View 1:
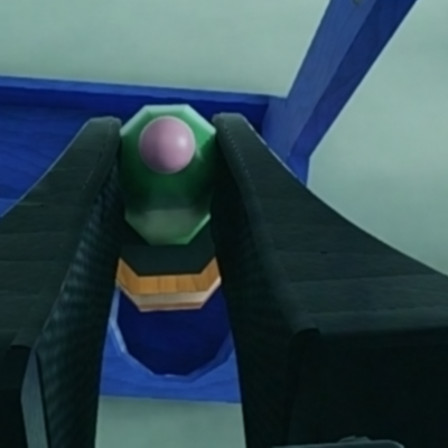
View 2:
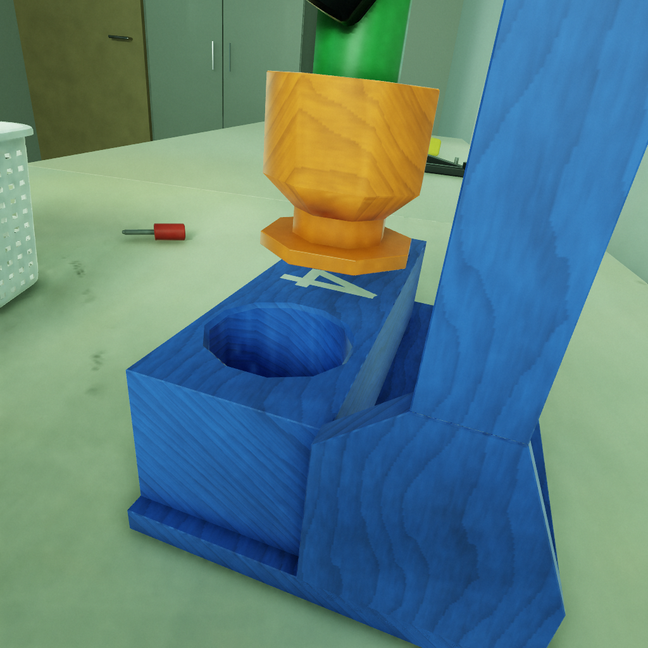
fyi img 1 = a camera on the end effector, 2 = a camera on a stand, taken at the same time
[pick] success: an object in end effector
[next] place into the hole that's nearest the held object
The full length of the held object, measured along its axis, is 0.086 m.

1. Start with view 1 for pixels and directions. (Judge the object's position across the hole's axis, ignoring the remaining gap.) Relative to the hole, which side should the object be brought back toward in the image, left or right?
Right
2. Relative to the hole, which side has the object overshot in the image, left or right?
Left
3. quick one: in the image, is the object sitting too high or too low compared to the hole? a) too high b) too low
a
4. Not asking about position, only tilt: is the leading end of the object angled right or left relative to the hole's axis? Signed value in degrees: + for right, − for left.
+1
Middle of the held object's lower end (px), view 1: (169, 234)
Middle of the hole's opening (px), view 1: (176, 297)
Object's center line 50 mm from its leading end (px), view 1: (168, 190)
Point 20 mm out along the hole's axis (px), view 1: (177, 290)
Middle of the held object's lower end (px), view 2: (336, 248)
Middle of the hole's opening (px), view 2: (280, 334)
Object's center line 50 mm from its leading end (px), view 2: (361, 42)
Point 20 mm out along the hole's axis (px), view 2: (284, 275)
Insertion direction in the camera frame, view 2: [-0.10, 0.88, 0.46]
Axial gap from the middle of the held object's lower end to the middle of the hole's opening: 30.0 mm
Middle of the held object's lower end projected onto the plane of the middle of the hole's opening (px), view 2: (326, 339)
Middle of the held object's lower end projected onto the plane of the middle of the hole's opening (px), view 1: (168, 252)
